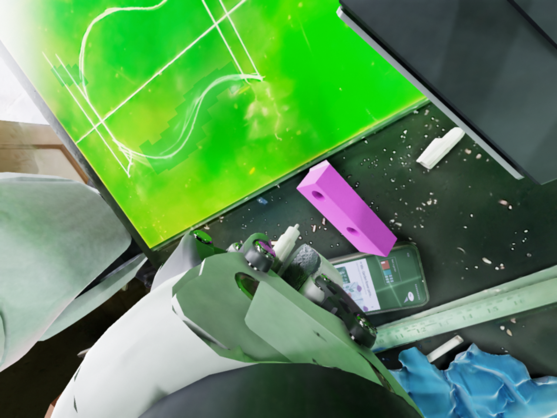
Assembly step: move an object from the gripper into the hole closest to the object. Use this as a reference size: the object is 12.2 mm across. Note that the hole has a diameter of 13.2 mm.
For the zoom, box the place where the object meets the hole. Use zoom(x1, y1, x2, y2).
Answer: zoom(250, 170, 360, 280)
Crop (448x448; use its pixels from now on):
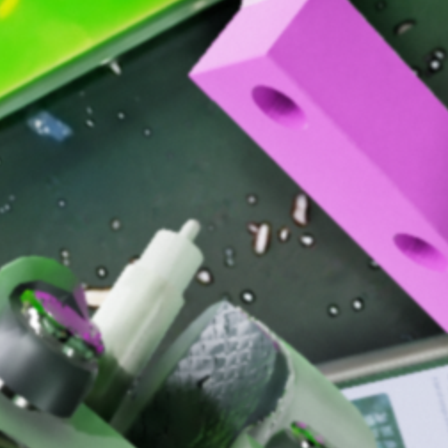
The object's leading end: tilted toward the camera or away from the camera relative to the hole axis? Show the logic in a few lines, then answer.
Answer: If it were straight, the object would be seen about 74° from end-on
It's seen about 66° from end-on
Its rear end leans 74 - 66 = 8° toward the camera, so its leading end points away from the camera
Final answer: away
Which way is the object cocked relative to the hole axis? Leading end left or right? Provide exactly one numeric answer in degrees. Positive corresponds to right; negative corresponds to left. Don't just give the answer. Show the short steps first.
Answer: Leading end at [196, 221]
30 mm back along its center line: [111, 353]
If it were straight, that would be at [99, 350]
The difference has a component of 11.0 px right
At about 5.69 px/mm, that's 11.0 / 5.69 = 1.9 mm
Its rear end leans asin(1.9 / 30) = 4° that way, so its leading end points left
Final answer: -4
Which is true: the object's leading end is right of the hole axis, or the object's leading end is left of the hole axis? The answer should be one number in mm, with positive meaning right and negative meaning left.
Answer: 0.3
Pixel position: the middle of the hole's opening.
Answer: [279, 108]
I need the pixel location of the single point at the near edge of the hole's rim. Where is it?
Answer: [287, 96]
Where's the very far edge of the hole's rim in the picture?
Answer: [271, 118]
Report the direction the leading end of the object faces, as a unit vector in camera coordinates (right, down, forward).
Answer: [0.53, -0.74, 0.41]
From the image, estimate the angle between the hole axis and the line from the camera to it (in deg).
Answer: 65
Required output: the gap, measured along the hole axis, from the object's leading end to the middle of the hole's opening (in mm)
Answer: 29.9
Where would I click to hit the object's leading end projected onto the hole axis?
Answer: [192, 222]
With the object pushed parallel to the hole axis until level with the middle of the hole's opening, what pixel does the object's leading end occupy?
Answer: [283, 105]
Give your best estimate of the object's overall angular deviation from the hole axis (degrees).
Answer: 9
